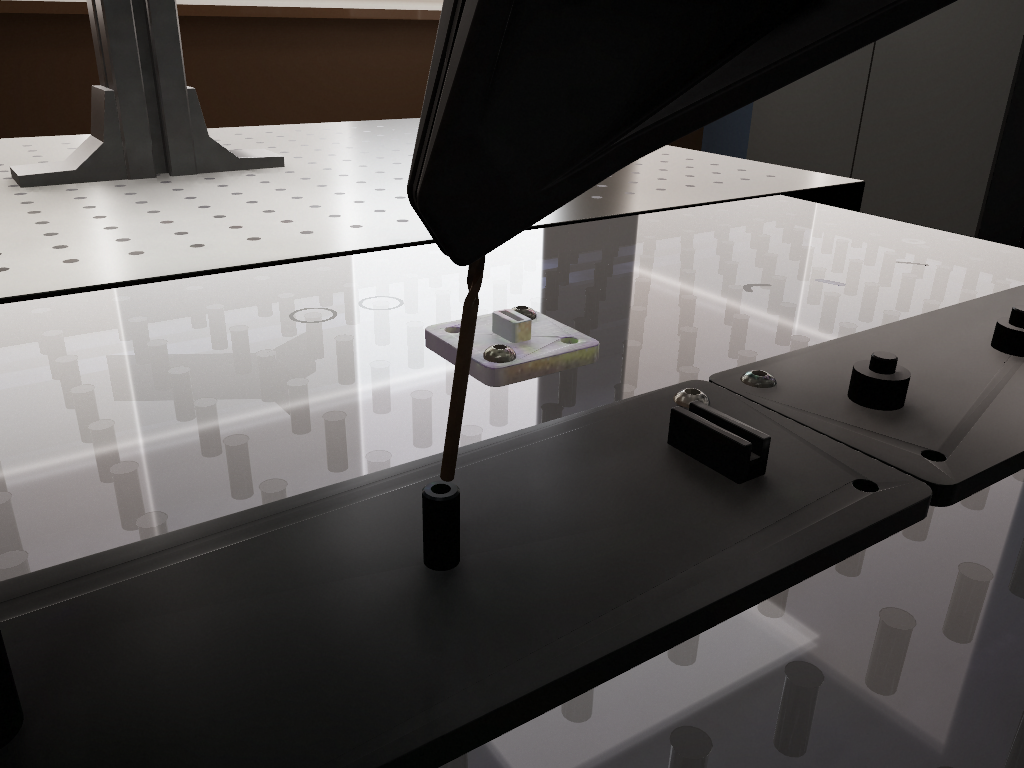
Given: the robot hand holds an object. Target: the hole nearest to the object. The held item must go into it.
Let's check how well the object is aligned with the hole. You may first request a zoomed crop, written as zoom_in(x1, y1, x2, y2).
zoom_in(240, 270, 550, 580)
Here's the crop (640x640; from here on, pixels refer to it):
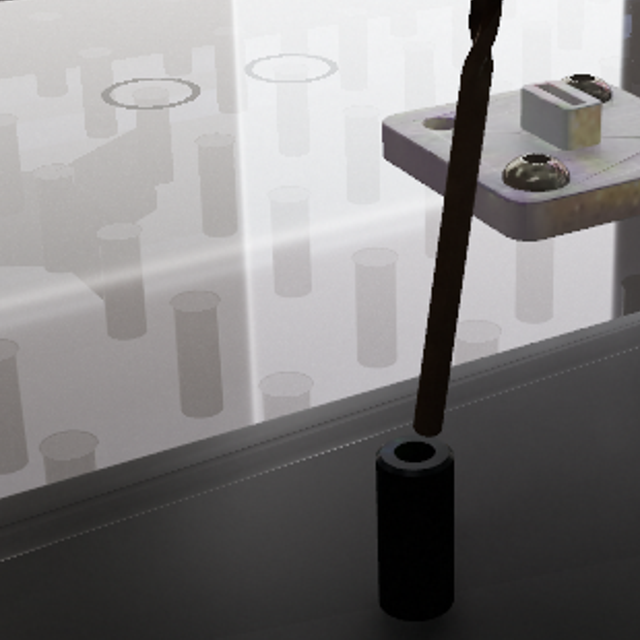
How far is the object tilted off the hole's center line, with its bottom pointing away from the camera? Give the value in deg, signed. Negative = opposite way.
1
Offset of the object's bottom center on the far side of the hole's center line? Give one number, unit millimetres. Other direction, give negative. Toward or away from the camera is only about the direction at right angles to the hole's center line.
-5.0
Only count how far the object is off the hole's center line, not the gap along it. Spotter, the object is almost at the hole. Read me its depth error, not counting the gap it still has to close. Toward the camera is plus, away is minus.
+5.0 mm
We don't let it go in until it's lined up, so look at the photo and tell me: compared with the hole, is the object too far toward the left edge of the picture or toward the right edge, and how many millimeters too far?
Toward the right edge, 1.0 mm
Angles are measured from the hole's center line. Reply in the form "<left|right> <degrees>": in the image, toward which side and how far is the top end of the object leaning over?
right 7
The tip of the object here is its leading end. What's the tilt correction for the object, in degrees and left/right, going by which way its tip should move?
7° right
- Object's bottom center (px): [427, 430]
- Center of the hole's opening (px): [414, 451]
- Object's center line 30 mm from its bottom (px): [477, 72]
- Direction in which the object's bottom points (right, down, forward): [-0.15, 0.90, 0.40]
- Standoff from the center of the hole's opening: 4.9 mm
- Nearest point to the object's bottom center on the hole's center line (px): [414, 400]
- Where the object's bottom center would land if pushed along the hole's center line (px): [427, 483]
